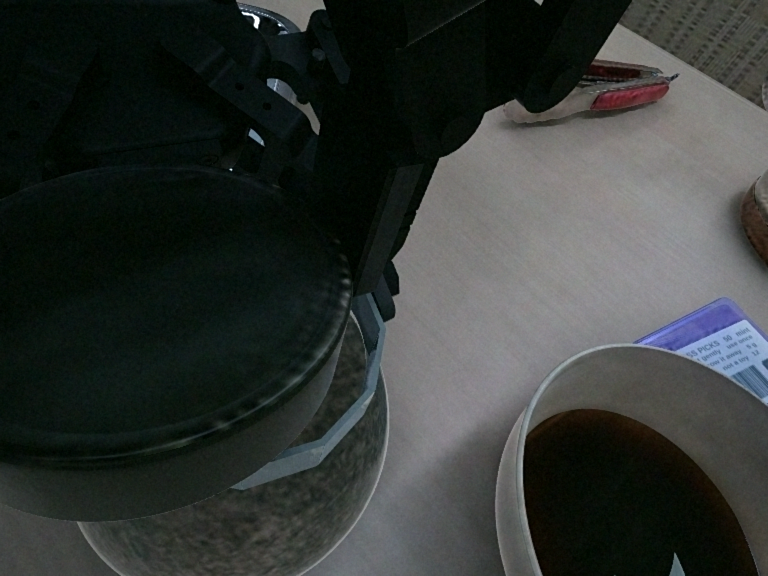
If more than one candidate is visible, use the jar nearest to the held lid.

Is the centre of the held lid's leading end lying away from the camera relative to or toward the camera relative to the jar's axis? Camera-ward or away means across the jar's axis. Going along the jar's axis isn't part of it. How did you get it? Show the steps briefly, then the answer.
Lower end at (161, 335), jar at (250, 325)
Gap along the axis ≈ 7.8 mm
Pushed straight on, it lands at (167, 354)
Its miss has a component of 15.9 px toward the camera
Scale that way ≈ 4.1 px/mm
Offset = 15.9 / 4.1 = 3.9 mm
So: Toward

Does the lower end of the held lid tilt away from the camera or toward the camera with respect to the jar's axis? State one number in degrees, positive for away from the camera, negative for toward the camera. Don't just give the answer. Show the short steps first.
If it were straight, the held lid would be seen about 32° from end-on
It's seen about 41° from end-on
Its upper end leans 41 - 32 = 9° away from the camera, so its lower end points toward the camera
So: -9

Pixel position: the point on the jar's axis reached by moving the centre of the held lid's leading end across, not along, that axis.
(250, 305)
